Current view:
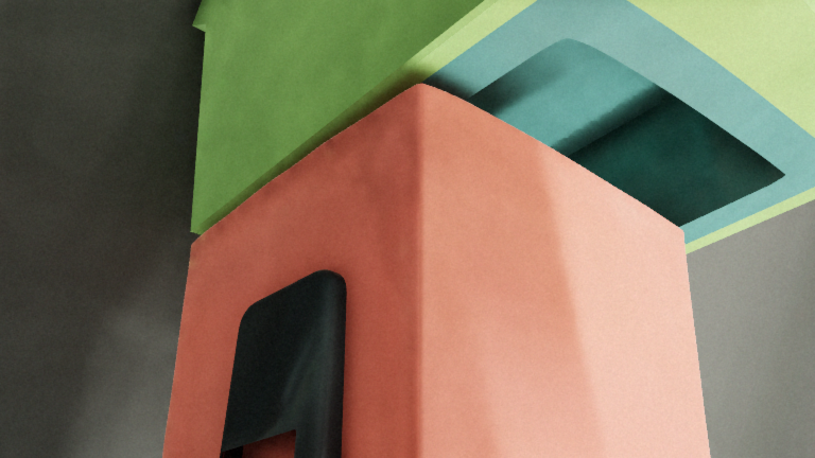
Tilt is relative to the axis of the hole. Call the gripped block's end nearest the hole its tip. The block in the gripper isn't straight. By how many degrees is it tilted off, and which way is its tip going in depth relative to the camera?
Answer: 2°, tip away from the camera
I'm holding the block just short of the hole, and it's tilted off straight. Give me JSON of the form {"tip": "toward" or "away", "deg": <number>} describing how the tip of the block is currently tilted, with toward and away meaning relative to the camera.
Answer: {"tip": "away", "deg": 2}
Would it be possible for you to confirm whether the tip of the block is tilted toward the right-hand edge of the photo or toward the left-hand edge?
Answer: It is tilted toward the right-hand edge.
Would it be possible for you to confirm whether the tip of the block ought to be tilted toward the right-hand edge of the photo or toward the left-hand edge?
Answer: It ought to be tilted toward the left-hand edge.
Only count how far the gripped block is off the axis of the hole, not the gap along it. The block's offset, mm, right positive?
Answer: -20.1 mm
